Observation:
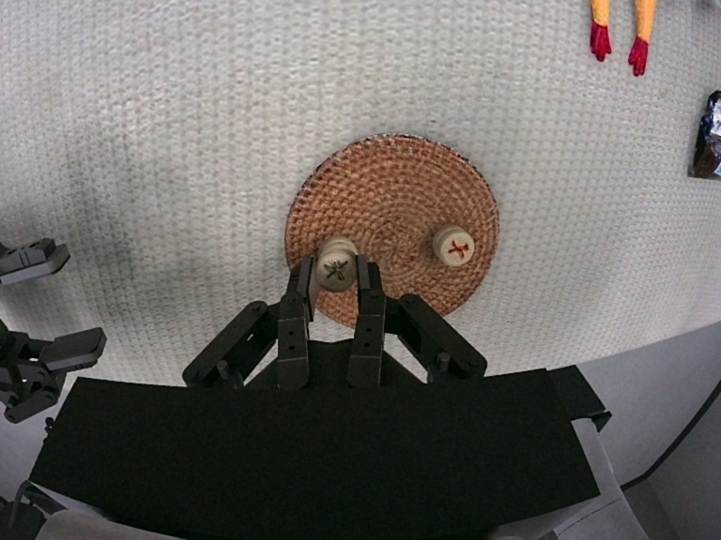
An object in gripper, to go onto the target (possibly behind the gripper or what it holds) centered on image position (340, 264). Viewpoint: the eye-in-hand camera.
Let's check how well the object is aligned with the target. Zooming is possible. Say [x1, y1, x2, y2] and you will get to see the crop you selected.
[270, 180, 370, 280]
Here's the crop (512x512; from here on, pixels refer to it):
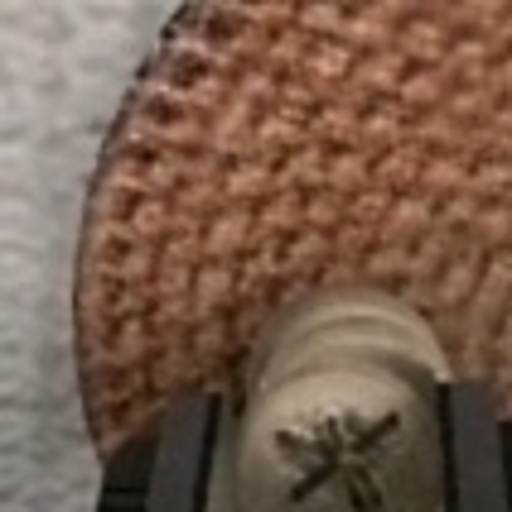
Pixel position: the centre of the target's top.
x=359, y=432
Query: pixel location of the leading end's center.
x=338, y=458
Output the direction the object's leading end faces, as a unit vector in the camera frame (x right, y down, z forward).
[-0.03, -0.29, 0.96]
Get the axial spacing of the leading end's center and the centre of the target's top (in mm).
7.1 mm
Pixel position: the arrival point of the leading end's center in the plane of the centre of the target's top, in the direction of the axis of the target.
x=336, y=430
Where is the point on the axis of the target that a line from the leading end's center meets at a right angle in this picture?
x=362, y=460
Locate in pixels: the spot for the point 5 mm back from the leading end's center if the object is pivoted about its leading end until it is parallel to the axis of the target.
x=339, y=478
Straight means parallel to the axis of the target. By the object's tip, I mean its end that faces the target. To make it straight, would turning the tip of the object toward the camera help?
Yes
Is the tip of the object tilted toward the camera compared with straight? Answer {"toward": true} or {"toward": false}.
{"toward": false}
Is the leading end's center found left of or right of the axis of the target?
left
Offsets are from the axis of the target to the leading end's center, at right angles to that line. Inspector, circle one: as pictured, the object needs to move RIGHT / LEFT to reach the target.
Right
